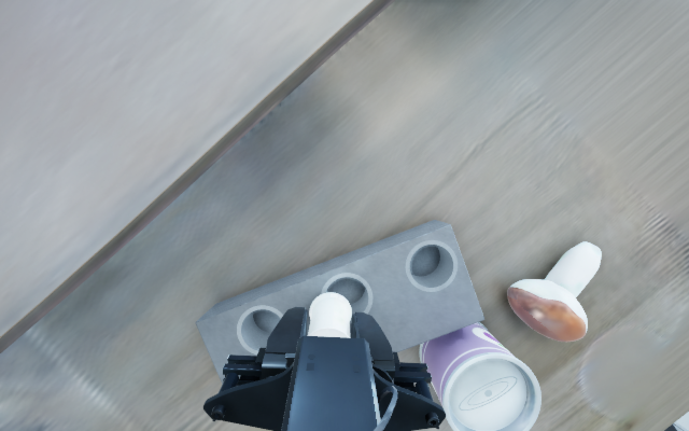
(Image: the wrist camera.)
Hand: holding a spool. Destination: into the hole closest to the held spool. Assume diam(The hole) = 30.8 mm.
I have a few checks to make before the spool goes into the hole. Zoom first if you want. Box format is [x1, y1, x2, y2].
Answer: [270, 250, 400, 380]
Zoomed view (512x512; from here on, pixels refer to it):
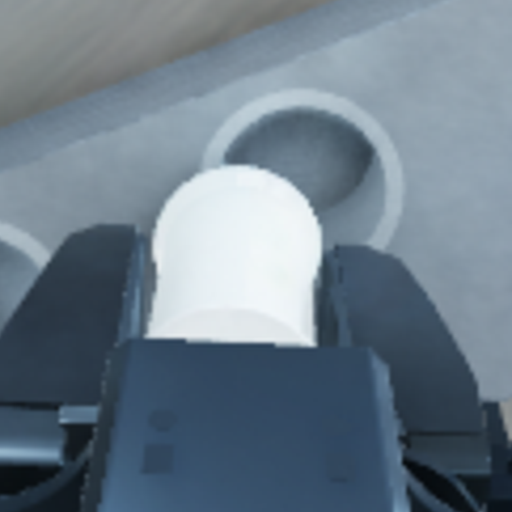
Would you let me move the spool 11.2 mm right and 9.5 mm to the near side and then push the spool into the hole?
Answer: Not yet. Tilt the spool's rear end 4° to the near side, pivoting on its leading end. Then make that move, and guide it straight in.
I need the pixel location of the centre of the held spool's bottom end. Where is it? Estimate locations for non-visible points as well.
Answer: (237, 244)
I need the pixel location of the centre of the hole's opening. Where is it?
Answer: (301, 190)
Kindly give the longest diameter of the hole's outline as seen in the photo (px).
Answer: 172
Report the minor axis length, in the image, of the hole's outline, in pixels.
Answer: 166
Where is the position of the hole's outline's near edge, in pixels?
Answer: (303, 106)
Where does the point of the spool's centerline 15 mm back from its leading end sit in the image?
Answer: (234, 286)
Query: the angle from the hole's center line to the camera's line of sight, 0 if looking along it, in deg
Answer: 20
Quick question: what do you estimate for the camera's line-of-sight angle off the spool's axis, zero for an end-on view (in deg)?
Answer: 26
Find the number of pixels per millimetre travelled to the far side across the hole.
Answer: 5.4
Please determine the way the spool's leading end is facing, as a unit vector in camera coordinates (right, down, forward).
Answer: [-0.01, -0.15, 0.99]
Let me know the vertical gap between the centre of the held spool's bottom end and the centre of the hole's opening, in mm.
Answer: 1.4
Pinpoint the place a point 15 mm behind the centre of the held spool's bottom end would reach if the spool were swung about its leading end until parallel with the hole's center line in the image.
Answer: (234, 279)
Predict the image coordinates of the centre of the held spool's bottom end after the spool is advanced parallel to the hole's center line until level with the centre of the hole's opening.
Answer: (237, 241)
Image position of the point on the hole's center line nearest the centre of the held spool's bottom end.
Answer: (301, 193)
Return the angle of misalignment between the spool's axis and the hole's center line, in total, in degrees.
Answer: 4
